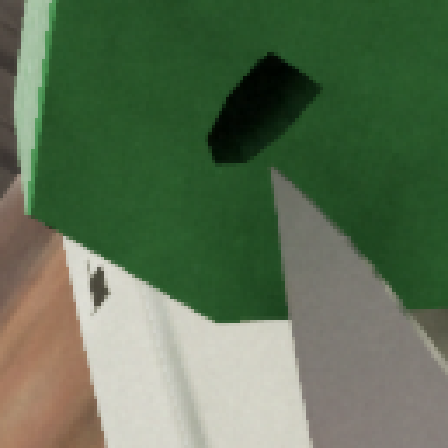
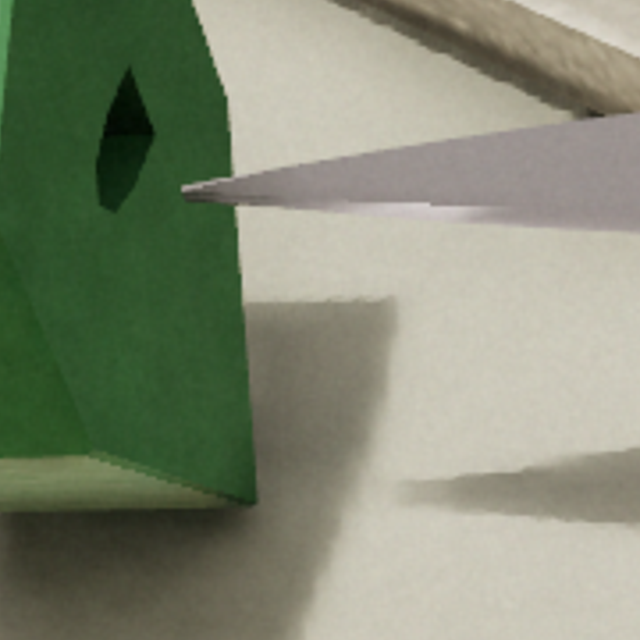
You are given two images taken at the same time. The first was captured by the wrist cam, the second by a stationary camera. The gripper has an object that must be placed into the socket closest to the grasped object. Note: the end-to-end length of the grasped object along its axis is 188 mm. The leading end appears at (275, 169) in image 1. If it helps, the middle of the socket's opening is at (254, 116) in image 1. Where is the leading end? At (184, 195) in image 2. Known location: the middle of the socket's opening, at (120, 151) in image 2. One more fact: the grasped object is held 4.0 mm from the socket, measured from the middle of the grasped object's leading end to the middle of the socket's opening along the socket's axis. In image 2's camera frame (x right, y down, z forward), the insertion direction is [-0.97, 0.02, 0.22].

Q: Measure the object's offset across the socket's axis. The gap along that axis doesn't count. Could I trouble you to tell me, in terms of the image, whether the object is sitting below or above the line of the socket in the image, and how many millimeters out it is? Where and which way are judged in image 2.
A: Below, 3.0 mm

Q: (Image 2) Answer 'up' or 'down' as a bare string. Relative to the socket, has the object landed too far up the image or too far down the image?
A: down
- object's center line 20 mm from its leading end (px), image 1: (326, 302)
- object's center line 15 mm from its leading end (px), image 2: (403, 186)
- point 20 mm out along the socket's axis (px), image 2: (413, 138)
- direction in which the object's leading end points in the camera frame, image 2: [-0.97, 0.02, 0.23]
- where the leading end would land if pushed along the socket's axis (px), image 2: (126, 197)
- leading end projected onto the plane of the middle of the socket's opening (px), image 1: (266, 147)
